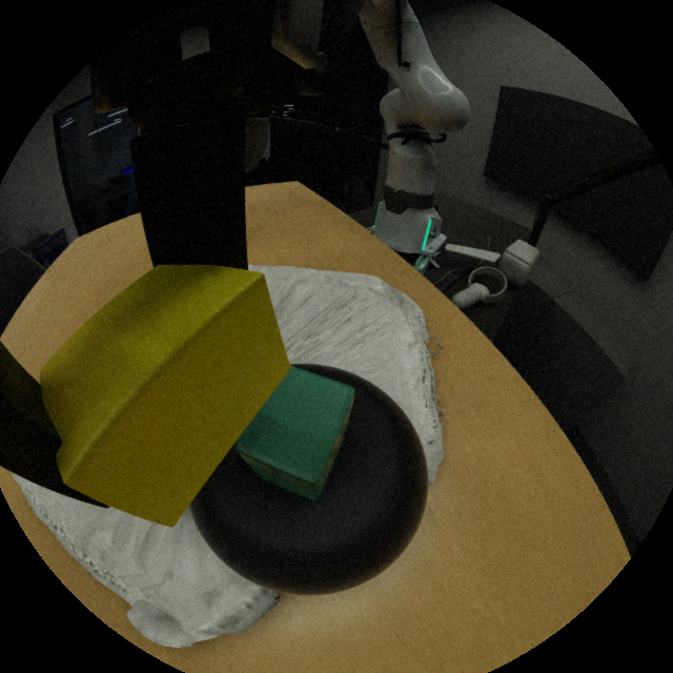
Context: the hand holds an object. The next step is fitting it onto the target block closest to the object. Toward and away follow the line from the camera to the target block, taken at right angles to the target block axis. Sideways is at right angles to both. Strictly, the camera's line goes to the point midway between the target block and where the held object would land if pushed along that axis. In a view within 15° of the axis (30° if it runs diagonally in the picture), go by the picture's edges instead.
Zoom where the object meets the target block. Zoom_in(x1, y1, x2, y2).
zoom_in(40, 230, 400, 590)
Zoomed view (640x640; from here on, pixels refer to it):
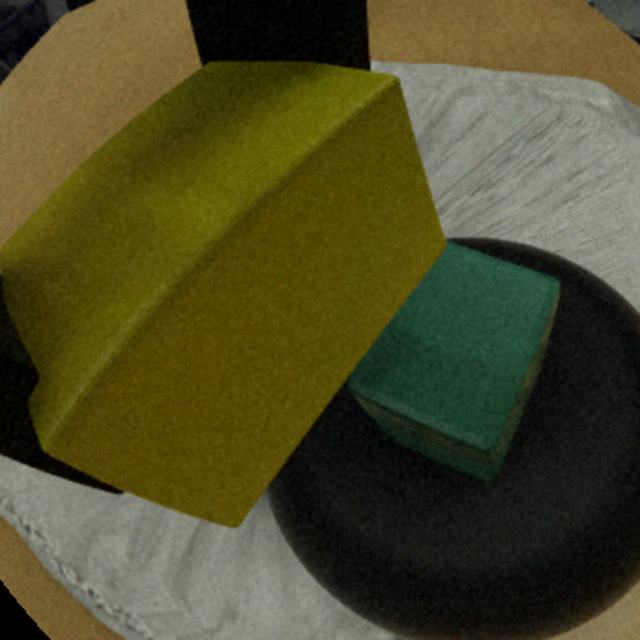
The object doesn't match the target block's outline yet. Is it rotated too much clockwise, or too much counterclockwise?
It's rotated too much clockwise.
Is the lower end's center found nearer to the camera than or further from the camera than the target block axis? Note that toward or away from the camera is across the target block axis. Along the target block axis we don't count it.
Nearer
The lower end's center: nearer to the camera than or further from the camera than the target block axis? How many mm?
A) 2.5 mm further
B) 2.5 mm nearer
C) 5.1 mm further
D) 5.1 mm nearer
D
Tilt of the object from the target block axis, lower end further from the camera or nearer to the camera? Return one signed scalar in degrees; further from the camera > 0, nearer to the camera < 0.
-6
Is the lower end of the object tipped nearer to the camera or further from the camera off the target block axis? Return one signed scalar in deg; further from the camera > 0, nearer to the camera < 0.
-6
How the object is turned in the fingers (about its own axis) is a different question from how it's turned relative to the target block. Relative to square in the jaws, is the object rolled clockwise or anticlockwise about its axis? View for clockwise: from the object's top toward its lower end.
Clockwise
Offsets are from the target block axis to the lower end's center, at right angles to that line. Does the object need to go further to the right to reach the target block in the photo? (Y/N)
Y
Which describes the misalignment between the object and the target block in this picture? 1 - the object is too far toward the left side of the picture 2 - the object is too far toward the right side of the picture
1
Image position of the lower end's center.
(255, 315)
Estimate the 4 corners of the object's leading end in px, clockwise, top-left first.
(285, 176), (450, 246), (238, 533), (112, 362)
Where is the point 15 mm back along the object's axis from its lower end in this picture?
(176, 219)
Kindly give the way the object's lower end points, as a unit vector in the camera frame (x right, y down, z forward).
[0.07, 0.72, 0.69]
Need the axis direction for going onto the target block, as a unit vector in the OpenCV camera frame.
[-0.06, 0.70, 0.71]
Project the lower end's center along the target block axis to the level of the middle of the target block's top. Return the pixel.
(341, 410)
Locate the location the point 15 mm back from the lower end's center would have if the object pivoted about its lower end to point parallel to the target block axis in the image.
(189, 224)
